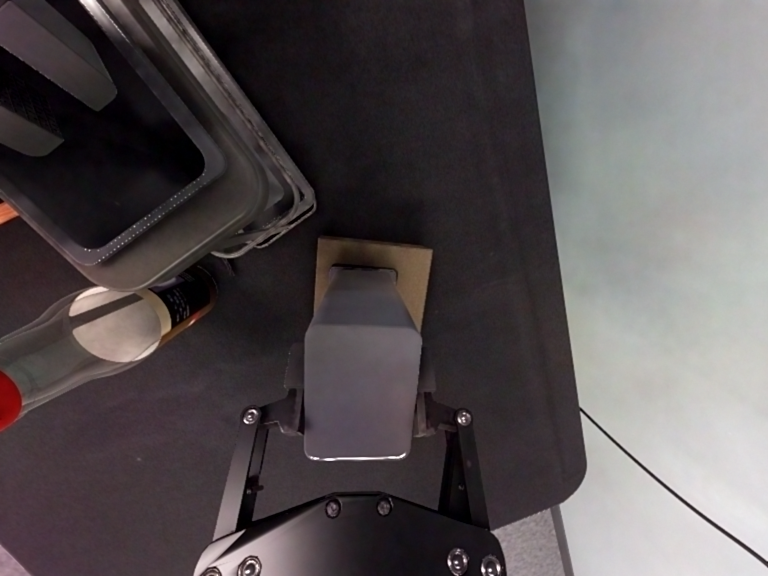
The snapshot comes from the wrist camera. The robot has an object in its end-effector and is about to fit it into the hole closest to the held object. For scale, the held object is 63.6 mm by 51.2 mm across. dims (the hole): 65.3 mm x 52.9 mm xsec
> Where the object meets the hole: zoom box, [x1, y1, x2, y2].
[230, 180, 490, 440]
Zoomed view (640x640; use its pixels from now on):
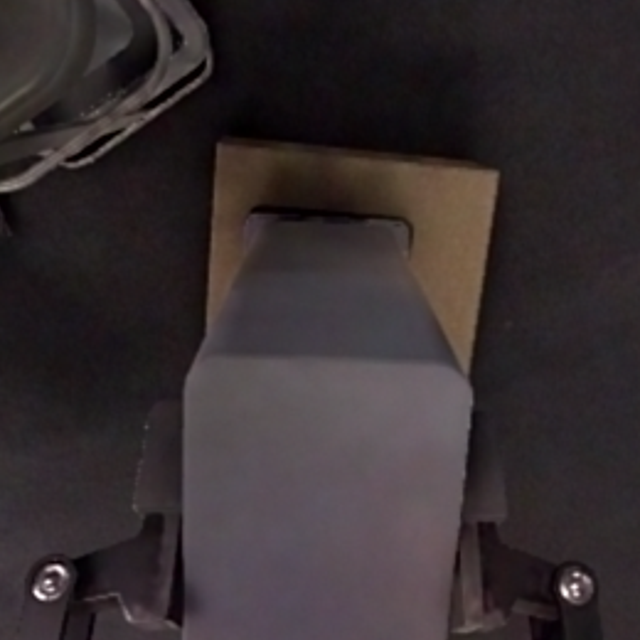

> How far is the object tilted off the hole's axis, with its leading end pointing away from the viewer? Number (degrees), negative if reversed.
2

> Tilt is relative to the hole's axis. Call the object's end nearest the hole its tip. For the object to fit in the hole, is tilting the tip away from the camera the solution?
No

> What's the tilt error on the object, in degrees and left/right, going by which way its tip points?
3° right

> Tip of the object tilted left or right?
Right

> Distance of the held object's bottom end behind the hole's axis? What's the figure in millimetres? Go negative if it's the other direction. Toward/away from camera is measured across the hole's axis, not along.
0.2

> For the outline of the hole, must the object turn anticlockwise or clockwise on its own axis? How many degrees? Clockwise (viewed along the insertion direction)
clockwise, 3°

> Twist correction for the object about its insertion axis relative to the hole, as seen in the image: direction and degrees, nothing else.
clockwise 3°

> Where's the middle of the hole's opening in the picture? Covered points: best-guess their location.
[324, 309]

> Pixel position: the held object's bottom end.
[323, 314]

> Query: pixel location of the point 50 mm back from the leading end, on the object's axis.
[323, 372]

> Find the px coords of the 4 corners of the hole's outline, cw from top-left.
[248, 203], [415, 218], [392, 405], [235, 398]

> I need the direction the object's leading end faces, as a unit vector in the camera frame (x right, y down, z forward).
[-0.08, -0.22, 0.97]

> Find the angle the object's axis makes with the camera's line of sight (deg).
17°

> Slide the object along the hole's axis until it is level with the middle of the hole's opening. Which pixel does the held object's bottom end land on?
[322, 310]

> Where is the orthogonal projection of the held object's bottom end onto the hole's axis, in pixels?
[325, 313]

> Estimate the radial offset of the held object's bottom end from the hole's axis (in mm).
0.7 mm
